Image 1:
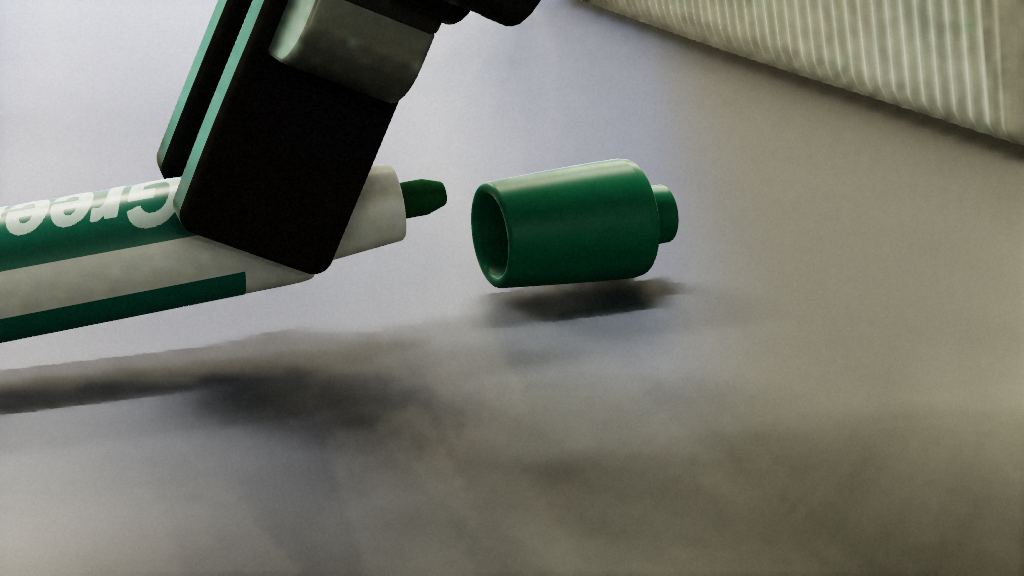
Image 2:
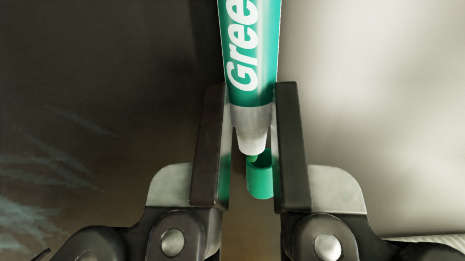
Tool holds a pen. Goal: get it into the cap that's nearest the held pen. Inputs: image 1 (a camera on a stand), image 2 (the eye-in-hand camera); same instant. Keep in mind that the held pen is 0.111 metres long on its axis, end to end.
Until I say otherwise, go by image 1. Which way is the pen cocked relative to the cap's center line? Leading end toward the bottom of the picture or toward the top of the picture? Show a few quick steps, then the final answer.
Leading end at (444, 192)
50 mm back along its center line: (93, 258)
If it were straight, that would be at (95, 241)
The difference has a component of 16.0 px toward the bottom of the picture
At about 7.38 px/mm, that's 16.0 / 7.38 = 2.2 mm
Its back end leans asin(2.2 / 50) = 3° that way, so its leading end points toward the top of the picture
Final answer: Up
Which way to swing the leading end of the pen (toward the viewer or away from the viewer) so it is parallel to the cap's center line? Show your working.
If it were straight, the pen would be seen about 71° from end-on
It's seen about 78° from end-on
Its back end leans 78 - 71 = 7° away from the viewer, so its leading end points toward the viewer
Final answer: Away
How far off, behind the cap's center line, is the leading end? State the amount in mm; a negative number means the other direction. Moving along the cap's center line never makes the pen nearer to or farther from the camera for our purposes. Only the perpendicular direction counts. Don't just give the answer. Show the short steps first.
Image 1: leading end at (444, 192), cap at (490, 235)
Image 2: leading end at (252, 159), cap at (261, 158)
Let g be the gap along the axis, d the offset away from image 1's camera, and s the offset downward in image 1
s ≈ -7.0 mm
In image 1 it looks 5.6 mm out along the axis: 0.94 g + 0.34 d = 5.6
In image 2 it looks -4.3 mm across the axis (right is positive): 0.96 d - 0.28 s = -4.3
Solving: g = 8.3 mm, d = -6.5 mm
Final answer: -6.5
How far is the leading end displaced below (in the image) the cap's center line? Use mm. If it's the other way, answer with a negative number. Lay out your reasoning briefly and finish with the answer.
Leading end at (444, 192), cap at (490, 235)
Gap along the axis ≈ 8.4 mm
Pushed straight in, it lands at (499, 185)
Its miss has a component of 48.3 px toward the top of the picture
Scale that way ≈ 6.87 px/mm
Offset = 48.3 / 6.87 = 7.0 mm
Final answer: -7.0
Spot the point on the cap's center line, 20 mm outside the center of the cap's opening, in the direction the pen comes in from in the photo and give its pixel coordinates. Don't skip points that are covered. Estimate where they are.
(361, 254)
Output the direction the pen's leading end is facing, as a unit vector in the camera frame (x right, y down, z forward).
[0.95, -0.19, 0.23]
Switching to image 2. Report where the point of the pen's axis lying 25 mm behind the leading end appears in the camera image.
(251, 110)
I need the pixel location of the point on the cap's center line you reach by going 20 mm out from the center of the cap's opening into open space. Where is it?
(257, 126)
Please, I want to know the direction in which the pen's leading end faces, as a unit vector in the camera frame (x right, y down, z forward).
[0.07, 0.84, 0.55]
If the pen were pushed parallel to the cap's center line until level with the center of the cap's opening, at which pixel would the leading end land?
(254, 172)
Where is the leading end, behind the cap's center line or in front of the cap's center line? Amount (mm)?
8.4 mm in front
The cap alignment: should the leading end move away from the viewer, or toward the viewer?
Away
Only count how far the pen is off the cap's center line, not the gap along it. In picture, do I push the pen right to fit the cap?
Yes
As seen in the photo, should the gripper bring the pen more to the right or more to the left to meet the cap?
It should bring it more to the right.
